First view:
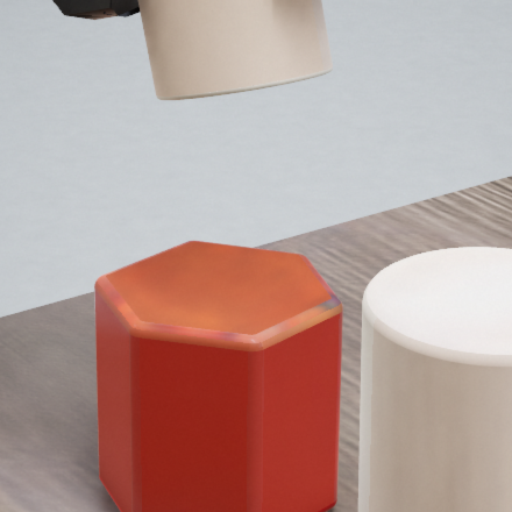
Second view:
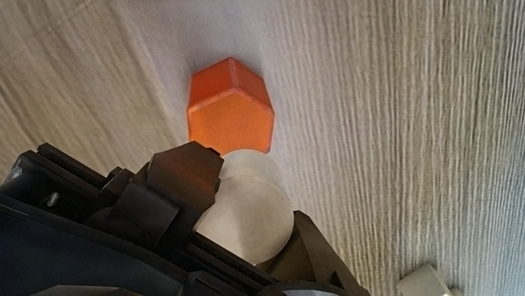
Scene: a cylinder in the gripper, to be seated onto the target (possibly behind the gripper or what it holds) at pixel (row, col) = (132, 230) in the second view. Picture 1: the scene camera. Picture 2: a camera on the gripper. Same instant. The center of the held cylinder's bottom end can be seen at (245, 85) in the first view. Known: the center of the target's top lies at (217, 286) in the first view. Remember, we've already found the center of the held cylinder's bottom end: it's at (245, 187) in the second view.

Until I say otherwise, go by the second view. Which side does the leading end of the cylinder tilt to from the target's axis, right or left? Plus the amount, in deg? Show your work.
Leading end at (245, 187)
20 mm back along its center line: (246, 208)
If it were straight, that would be at (250, 224)
The difference has a component of 2.8 px left
At about 3.14 px/mm, that's 2.8 / 3.14 = 0.9 mm
Its rear end leans asin(0.9 / 20) = 3° that way, so its leading end points right
Answer: 3 degrees right
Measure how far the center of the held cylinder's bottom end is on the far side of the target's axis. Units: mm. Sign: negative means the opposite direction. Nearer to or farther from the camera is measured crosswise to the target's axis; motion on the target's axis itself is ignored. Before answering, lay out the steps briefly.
The second view: leading end at (245, 187), target at (230, 132)
The first view: leading end at (245, 85), target at (217, 286)
Let g be the gap along the axis, d the offset away from the second view's camera, and s the offset to the right in the second view
s ≈ 3.4 mm
In the second view it looks 20.4 mm out along the axis: 0.49 g + 0.87 d - 0.02 s = 20.4
In the first view it looks 32.3 mm out along the axis: 0.91 g - 0.38 d + 0.18 s = 32.3
Solving: g = 36.1 mm, d = 3.2 mm
Answer: 3.2
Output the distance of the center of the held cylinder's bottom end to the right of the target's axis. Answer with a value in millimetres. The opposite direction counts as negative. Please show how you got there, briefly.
Leading end at (245, 187), target at (230, 132)
Gap along the axis ≈ 36.3 mm
Pushed straight on, it lands at (239, 137)
Its miss has a component of 7.7 px right
Scale that way ≈ 2.26 px/mm
Offset = 7.7 / 2.26 = 3.4 mm
Answer: 3.4
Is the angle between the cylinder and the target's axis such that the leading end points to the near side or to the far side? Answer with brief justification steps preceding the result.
Leading end at (245, 187)
20 mm back along its center line: (246, 208)
If it were straight, that would be at (250, 224)
The difference has a component of 14.6 px to the near side
At about 2.37 px/mm, that's 14.6 / 2.37 = 6.2 mm
Its rear end leans asin(6.2 / 20) = 18° that way, so its leading end points to the far side
Answer: Far side
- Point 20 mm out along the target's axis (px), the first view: (217, 175)
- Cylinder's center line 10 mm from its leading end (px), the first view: (235, 23)
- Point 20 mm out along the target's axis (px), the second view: (233, 157)
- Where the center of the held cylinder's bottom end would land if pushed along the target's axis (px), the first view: (243, 289)
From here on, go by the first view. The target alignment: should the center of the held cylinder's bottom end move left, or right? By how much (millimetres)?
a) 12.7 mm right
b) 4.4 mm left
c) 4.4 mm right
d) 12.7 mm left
b
